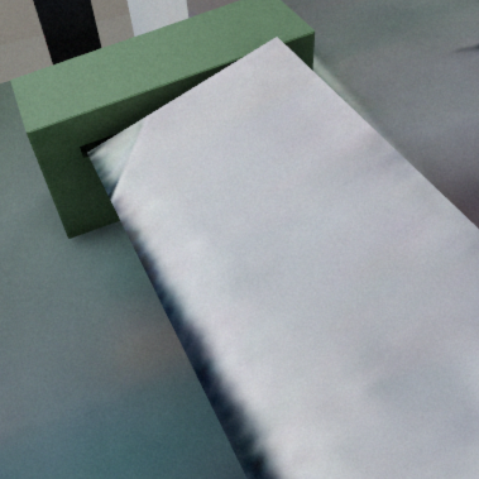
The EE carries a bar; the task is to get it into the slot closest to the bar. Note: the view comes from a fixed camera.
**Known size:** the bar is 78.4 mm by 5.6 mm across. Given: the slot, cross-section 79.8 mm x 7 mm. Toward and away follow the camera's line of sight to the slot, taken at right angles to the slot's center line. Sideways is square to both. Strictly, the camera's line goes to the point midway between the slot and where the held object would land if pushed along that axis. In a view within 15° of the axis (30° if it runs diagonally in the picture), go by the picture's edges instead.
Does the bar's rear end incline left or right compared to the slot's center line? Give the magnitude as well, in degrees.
2° right

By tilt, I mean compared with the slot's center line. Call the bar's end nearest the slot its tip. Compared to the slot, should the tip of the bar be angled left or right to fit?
Right.

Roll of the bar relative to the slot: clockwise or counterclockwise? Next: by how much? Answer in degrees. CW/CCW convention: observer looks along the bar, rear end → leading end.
14° counterclockwise

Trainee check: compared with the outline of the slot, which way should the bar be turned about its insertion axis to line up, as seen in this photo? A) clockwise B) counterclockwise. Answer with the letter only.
A

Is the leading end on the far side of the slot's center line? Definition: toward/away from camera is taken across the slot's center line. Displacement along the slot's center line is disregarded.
no

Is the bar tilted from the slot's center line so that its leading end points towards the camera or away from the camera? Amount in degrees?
4° towards

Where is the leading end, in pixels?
(182, 100)

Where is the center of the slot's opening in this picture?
(180, 118)

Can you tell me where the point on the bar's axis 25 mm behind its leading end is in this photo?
(214, 143)

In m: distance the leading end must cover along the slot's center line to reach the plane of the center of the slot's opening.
0.004 m

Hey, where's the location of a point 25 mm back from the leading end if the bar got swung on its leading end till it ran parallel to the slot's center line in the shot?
(210, 142)

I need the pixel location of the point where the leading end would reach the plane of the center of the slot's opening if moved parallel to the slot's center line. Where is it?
(178, 94)
